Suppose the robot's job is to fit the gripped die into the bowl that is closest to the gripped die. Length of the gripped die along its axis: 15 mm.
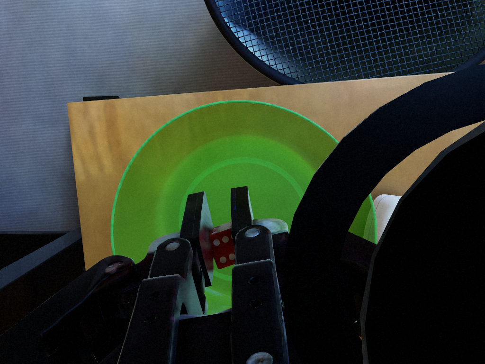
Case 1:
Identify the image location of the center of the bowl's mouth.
(242, 236)
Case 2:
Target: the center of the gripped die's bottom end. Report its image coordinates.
(230, 238)
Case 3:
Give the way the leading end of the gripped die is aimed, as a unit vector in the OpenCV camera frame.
[0.02, -0.14, 0.99]
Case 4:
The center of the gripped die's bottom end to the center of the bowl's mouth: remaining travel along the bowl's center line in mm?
Unclear when looking along the axis: probably 0 to 22 mm. A side view would settle it.
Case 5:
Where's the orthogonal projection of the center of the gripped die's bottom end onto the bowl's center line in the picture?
(242, 239)
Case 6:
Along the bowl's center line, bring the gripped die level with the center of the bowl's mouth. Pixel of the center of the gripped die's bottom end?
(231, 235)
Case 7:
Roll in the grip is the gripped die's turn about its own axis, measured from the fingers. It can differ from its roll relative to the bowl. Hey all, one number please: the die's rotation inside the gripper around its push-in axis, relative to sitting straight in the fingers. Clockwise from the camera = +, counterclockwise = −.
-9.6°
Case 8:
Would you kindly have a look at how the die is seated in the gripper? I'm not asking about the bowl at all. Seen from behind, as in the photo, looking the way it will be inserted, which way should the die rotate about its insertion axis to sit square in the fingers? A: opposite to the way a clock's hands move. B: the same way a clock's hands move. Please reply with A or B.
B
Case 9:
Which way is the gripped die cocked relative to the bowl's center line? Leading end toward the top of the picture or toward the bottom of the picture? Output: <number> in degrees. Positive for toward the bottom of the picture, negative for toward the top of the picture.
-2.0
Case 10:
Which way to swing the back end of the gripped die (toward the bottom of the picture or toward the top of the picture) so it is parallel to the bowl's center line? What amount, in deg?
up, 2.0°
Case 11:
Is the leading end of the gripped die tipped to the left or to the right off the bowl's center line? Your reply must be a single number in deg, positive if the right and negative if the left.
0.2
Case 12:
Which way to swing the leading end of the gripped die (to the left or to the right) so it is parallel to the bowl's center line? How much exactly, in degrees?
left, 0.2°
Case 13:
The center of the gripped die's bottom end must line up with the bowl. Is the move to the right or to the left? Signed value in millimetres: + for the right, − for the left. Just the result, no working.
5
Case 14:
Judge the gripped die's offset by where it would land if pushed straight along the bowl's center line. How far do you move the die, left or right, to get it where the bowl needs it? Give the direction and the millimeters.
5 mm right
